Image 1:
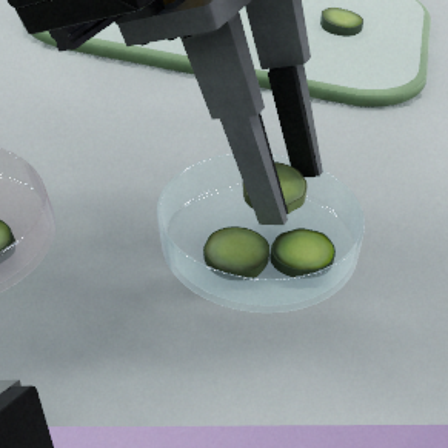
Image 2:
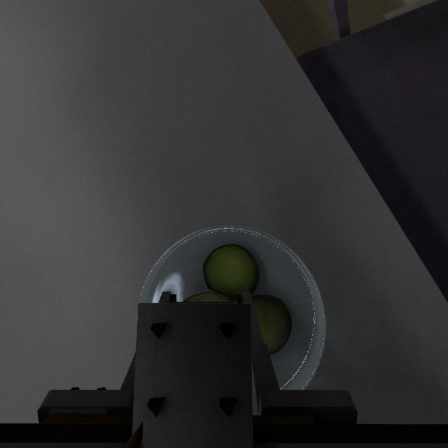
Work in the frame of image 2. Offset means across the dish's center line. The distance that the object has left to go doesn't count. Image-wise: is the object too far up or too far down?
Too far up
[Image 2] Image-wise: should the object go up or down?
Down
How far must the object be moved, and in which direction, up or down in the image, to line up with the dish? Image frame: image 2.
1 mm down
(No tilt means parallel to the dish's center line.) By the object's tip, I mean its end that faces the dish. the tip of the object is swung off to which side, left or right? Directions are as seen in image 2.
left
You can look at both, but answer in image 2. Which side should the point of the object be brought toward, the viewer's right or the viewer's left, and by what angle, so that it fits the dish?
The viewer's right, 3.7°
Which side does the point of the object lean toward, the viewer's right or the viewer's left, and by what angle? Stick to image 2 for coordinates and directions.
The viewer's left, 3.7°
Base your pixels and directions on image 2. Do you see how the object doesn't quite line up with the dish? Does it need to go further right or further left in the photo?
It needs to go further right.
